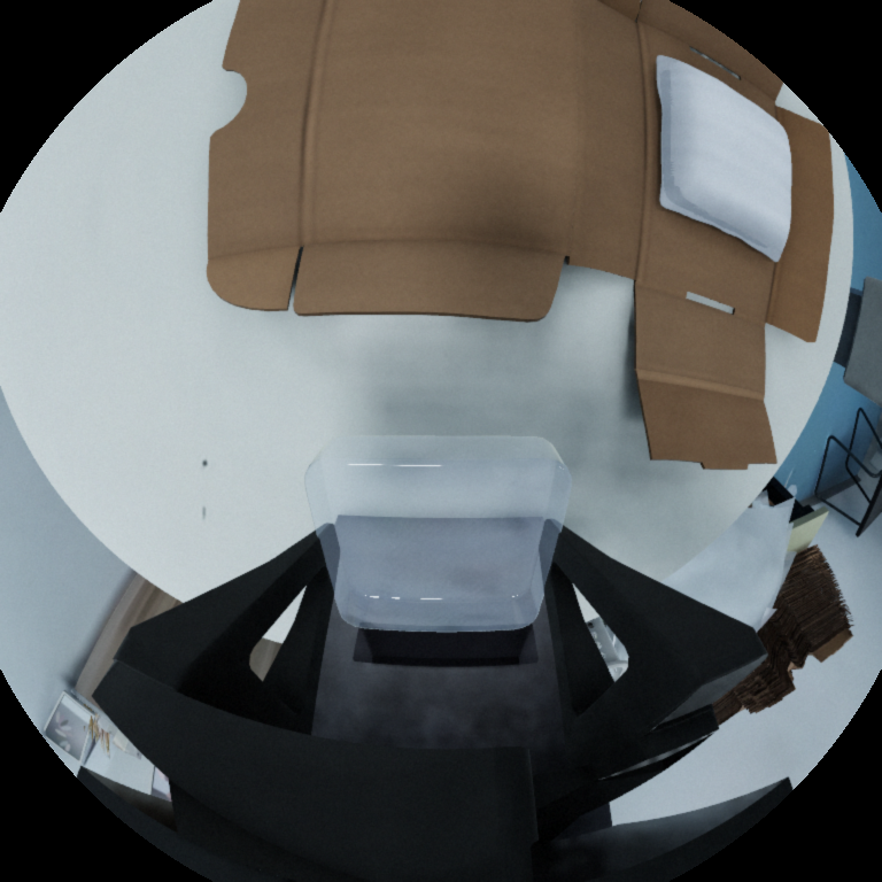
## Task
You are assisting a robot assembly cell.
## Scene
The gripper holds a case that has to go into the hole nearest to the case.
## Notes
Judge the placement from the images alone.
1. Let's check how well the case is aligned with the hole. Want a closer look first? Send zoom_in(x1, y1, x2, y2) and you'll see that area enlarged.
zoom_in(210, 370, 590, 750)
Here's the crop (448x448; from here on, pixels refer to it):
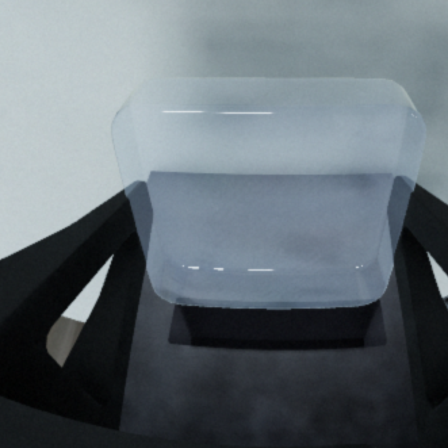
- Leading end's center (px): (269, 290)
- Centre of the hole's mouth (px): (277, 325)
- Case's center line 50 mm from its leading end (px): (268, 170)
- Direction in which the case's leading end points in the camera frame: [0.00, 0.91, 0.41]
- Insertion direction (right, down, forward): [0.01, 0.86, 0.50]
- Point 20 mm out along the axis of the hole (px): (278, 299)
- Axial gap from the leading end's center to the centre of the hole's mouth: 16 mm
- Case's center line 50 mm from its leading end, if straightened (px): (267, 184)
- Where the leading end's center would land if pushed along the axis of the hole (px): (269, 311)
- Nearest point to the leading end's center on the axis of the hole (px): (277, 304)
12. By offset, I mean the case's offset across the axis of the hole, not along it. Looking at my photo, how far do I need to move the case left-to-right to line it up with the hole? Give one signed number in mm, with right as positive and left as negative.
+3 mm
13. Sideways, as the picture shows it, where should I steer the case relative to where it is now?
Further right
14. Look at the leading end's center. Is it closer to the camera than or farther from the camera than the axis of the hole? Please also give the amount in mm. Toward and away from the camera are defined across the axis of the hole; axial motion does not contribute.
Farther, 6 mm
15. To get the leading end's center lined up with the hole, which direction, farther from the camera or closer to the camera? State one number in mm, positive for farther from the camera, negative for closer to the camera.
-6
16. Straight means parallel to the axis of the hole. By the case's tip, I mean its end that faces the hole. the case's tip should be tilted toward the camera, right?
no
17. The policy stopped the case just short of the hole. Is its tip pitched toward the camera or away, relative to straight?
Its tip is pitched toward the camera.
